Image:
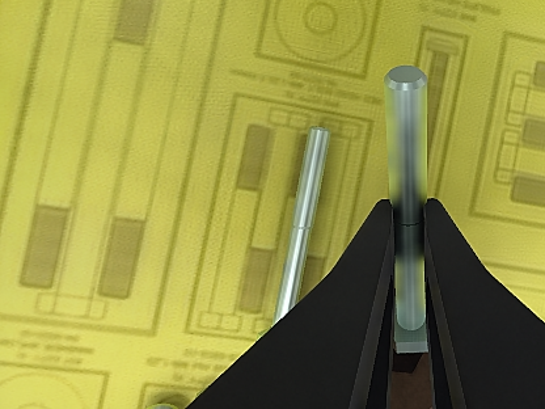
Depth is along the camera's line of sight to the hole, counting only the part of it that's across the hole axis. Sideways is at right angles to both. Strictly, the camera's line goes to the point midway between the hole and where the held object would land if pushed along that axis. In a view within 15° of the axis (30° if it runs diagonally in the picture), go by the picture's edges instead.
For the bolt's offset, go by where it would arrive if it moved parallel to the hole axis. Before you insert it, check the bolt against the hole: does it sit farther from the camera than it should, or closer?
Closer
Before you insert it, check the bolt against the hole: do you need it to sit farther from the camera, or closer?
Farther
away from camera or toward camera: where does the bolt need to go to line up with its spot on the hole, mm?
away from camera, 1.3 mm
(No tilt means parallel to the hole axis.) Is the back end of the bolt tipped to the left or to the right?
left
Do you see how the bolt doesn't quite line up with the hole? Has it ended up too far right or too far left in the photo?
It's ended up too far right.
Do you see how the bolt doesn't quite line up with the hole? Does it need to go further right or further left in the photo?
It needs to go further left.
